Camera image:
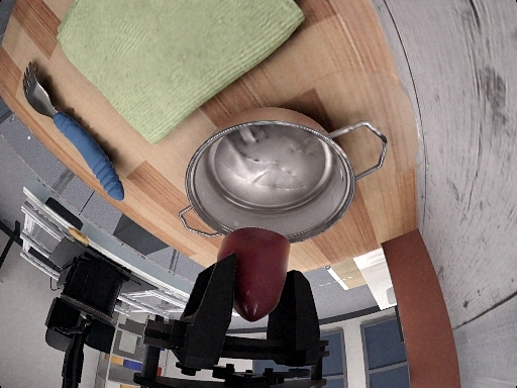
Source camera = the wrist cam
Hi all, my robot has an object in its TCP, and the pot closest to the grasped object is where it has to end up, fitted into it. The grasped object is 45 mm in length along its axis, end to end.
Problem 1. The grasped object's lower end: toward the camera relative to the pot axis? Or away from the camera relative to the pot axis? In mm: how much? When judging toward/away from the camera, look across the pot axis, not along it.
Away, 19.9 mm
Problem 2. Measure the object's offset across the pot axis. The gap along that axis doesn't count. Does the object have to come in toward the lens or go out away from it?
in
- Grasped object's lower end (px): (254,247)
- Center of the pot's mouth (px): (269,200)
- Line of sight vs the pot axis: 47.2°
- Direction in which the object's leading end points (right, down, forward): [0.01, -0.71, 0.70]
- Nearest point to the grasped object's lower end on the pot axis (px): (269,227)
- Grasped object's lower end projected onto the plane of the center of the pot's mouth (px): (255,221)
